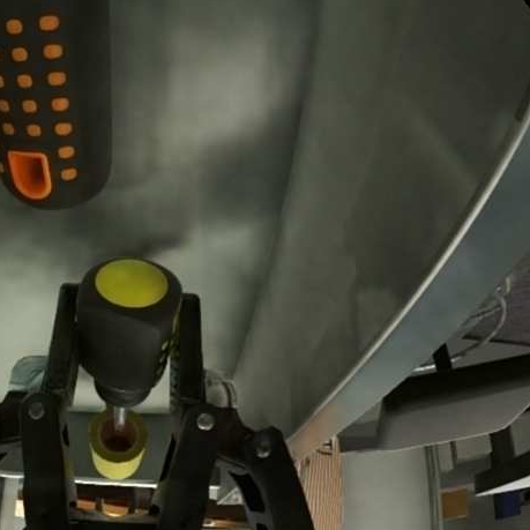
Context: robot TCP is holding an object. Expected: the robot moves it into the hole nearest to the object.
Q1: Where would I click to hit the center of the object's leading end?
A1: [119, 428]

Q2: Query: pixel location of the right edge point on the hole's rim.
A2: [136, 435]

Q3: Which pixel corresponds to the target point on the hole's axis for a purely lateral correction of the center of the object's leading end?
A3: [118, 427]

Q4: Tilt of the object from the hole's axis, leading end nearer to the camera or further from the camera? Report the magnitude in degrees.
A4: 10° nearer

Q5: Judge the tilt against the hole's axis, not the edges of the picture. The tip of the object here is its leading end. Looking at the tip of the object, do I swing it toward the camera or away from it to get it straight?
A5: Away

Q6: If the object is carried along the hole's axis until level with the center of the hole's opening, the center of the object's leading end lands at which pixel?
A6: [118, 435]

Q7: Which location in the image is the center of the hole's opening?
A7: [118, 434]

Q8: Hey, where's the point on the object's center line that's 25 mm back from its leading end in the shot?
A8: [121, 404]

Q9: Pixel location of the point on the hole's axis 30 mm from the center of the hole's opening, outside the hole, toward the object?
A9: [119, 417]

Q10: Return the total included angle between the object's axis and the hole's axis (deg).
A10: 10
